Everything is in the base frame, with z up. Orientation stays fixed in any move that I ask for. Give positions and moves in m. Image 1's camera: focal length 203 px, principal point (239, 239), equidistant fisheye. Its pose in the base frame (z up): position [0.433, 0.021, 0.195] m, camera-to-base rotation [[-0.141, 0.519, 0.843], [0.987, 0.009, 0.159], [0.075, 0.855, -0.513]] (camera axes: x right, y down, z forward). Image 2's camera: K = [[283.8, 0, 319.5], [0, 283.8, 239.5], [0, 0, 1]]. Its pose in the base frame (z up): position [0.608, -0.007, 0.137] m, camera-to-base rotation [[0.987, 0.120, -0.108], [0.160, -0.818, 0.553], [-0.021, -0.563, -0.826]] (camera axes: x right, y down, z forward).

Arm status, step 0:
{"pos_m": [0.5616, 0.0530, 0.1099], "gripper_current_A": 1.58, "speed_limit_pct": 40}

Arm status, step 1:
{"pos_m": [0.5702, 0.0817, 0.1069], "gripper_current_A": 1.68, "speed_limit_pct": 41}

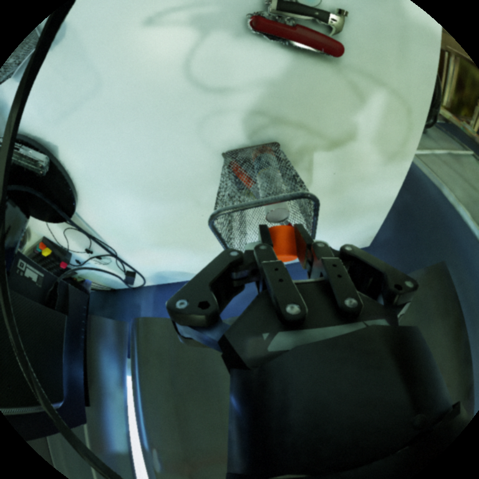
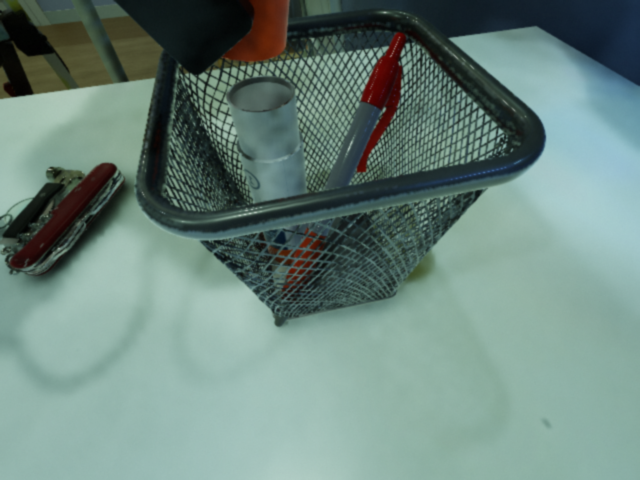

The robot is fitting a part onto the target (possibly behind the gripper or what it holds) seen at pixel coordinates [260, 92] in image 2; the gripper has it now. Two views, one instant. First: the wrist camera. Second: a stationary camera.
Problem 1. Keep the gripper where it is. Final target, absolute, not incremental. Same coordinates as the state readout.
[0.5702, 0.0817, 0.1069]
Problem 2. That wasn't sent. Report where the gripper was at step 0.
[0.5616, 0.0530, 0.1099]
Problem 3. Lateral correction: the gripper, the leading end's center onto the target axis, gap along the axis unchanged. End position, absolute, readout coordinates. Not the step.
[0.5724, 0.0849, 0.1069]
